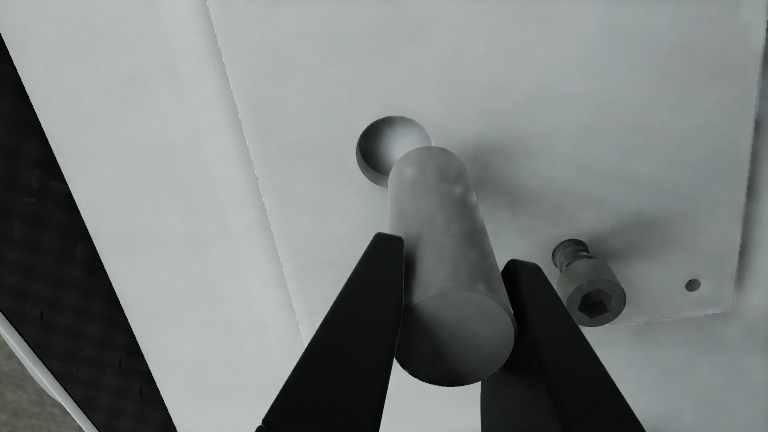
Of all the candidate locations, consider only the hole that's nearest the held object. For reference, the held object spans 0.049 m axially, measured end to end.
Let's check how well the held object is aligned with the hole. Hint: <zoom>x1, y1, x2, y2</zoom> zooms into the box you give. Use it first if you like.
<zoom>270, 20, 630, 380</zoom>
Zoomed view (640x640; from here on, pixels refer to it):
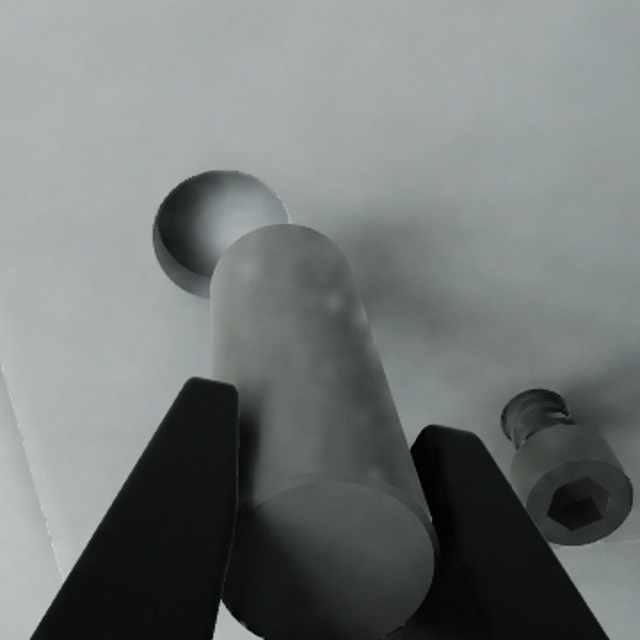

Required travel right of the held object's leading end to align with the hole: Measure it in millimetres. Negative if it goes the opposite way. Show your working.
Leading end at (281, 290), hole at (222, 238)
Gap along the axis ≈ 14.8 mm
Pushed straight in, it lands at (276, 241)
Its miss has a component of 53.2 px right
Scale that way ≈ 8.04 px/mm
Offset = 53.2 / 8.04 = 6.6 mm
Final answer: -6.6

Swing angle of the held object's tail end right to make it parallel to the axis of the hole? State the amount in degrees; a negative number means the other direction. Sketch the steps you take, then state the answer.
Leading end at (281, 290)
30 mm back along its center line: (304, 429)
If it were straight, that would be at (298, 430)
The difference has a component of 6.0 px right
At about 11.54 px/mm, that's 6.0 / 11.54 = 0.5 mm
Its tail end leans asin(0.5 / 30) = 1° that way, so its leading end points left
Final answer: -1

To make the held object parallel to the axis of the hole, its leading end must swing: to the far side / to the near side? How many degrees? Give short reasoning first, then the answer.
Leading end at (281, 290)
30 mm back along its center line: (304, 429)
If it were straight, that would be at (298, 430)
The difference has a component of 1.1 px to the near side
At about 9.82 px/mm, that's 1.1 / 9.82 = 0.1 mm
Its tail end leans asin(0.1 / 30) = 0° that way
Final answer: 0°

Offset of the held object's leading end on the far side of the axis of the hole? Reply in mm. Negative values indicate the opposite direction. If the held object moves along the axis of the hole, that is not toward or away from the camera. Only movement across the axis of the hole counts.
0.9

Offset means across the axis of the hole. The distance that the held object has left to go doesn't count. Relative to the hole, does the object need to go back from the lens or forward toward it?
Forward toward the lens, 0.9 mm.

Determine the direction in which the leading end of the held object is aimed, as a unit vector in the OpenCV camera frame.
[0.00, -0.45, 0.89]

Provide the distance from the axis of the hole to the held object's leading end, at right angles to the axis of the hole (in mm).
6.7 mm
